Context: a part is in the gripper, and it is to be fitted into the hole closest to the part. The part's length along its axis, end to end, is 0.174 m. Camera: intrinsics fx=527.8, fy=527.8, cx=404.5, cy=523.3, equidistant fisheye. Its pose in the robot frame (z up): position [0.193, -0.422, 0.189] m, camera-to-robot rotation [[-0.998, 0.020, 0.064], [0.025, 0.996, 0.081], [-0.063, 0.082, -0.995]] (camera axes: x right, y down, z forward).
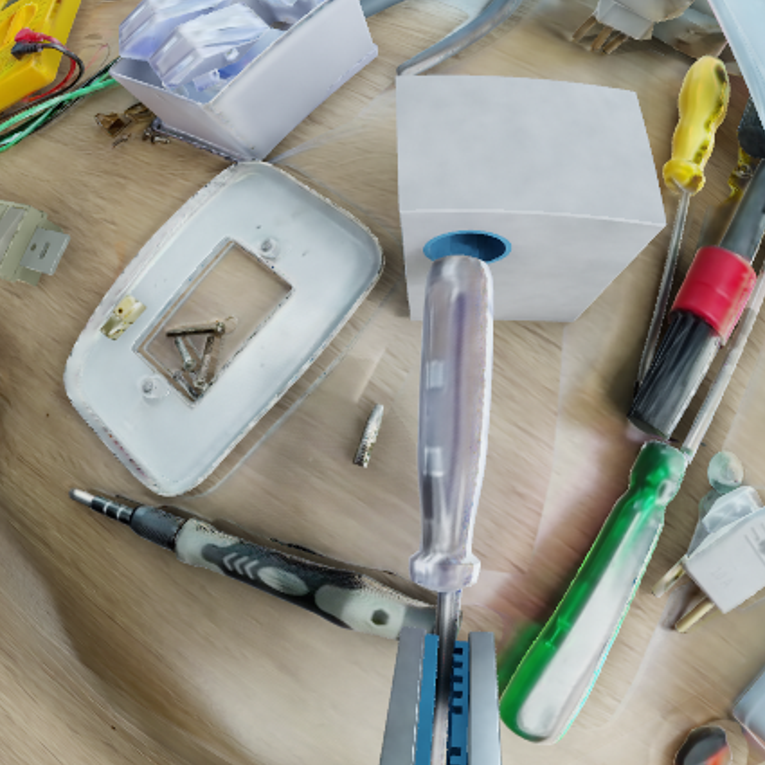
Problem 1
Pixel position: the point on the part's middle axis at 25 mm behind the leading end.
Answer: (456, 356)
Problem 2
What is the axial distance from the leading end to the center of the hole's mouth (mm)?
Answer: 3.6
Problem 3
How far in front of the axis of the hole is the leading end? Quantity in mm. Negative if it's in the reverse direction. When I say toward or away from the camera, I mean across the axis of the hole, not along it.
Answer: -0.1
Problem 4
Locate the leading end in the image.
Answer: (459, 262)
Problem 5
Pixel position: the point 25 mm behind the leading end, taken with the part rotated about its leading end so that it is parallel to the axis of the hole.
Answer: (464, 356)
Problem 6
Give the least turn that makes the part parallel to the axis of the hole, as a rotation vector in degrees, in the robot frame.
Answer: [0, 0, 4]
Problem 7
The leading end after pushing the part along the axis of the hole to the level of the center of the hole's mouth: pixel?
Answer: (459, 250)
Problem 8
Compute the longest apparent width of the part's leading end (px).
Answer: 59
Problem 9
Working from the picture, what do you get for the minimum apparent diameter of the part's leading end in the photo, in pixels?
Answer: 22
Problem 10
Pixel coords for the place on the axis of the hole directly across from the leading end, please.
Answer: (468, 262)
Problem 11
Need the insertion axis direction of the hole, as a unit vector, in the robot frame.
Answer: [0.00, -1.00, 0.00]
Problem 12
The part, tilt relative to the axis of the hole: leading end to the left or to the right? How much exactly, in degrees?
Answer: 4 degrees right
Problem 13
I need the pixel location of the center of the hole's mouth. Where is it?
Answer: (467, 249)
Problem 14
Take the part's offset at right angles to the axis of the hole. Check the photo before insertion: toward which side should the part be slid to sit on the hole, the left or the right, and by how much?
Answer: The right, 2.1 mm
